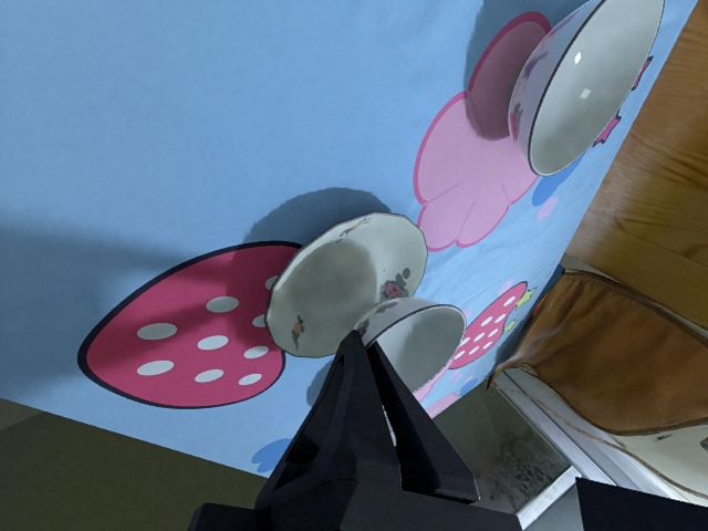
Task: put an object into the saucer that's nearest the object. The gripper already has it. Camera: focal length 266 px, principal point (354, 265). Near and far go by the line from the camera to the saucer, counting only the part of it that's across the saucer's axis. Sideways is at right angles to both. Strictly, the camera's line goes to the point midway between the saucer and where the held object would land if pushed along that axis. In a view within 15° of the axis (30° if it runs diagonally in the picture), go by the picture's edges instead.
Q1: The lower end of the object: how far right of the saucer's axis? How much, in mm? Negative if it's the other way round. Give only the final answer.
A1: +0.1
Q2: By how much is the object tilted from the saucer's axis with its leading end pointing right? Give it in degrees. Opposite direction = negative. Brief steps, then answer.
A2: Leading end at (377, 321)
30 mm back along its center line: (401, 354)
If it were straight, that would be at (403, 355)
The difference has a component of 1.0 px left
At about 1.58 px/mm, that's 1.0 / 1.58 = 0.6 mm
Its back end leans asin(0.6 / 30) = 1° that way, so its leading end points right
Final answer: +1
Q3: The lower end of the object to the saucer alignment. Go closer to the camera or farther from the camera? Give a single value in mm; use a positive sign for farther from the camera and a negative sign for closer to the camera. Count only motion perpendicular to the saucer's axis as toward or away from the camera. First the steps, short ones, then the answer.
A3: Leading end at (377, 321), saucer at (357, 295)
Gap along the axis ≈ 6.3 mm
Pushed straight in, it lands at (372, 315)
Its miss has a component of 25.5 px farther from the camera
Scale that way ≈ 0.81 px/mm
Offset = 25.5 / 0.81 = 31.5 mm
Final answer: -31.5
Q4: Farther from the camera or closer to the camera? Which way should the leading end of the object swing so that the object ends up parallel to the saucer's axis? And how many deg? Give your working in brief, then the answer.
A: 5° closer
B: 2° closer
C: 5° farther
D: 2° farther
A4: If it were straight, the object would be seen about 61° from end-on
It's seen about 56° from end-on
Its back end leans 61 - 56 = 5° closer to the camera, so its leading end points farther from the camera
Final answer: A
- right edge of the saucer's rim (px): (424, 242)
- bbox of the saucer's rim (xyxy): [268, 216, 425, 356]
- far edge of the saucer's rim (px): (382, 328)
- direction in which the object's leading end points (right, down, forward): [-0.44, -0.53, 0.73]
